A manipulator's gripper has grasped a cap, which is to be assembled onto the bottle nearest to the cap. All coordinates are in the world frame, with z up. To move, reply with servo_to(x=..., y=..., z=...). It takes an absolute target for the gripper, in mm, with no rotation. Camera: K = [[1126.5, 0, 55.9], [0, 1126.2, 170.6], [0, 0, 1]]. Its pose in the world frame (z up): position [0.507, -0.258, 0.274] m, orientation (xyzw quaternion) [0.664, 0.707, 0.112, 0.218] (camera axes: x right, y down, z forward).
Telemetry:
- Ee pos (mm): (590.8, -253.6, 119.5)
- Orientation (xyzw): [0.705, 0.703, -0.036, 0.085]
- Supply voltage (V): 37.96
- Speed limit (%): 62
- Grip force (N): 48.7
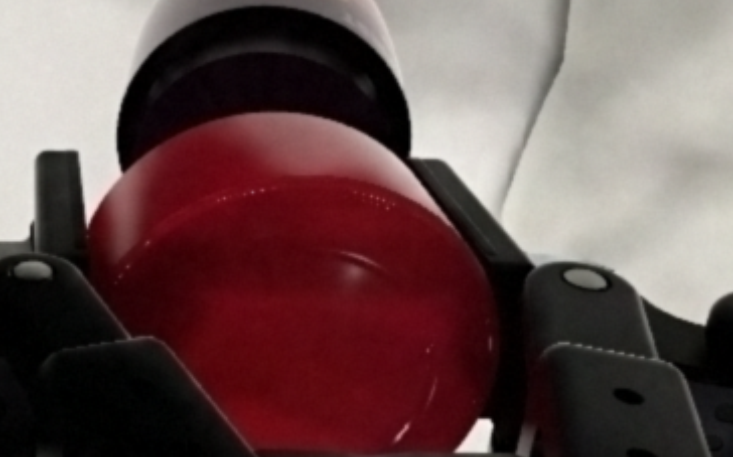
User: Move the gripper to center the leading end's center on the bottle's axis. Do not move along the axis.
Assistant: servo_to(x=590.6, y=-253.3, z=119.5)
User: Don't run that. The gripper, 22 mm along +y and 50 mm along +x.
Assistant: servo_to(x=640.8, y=-231.6, z=119.5)
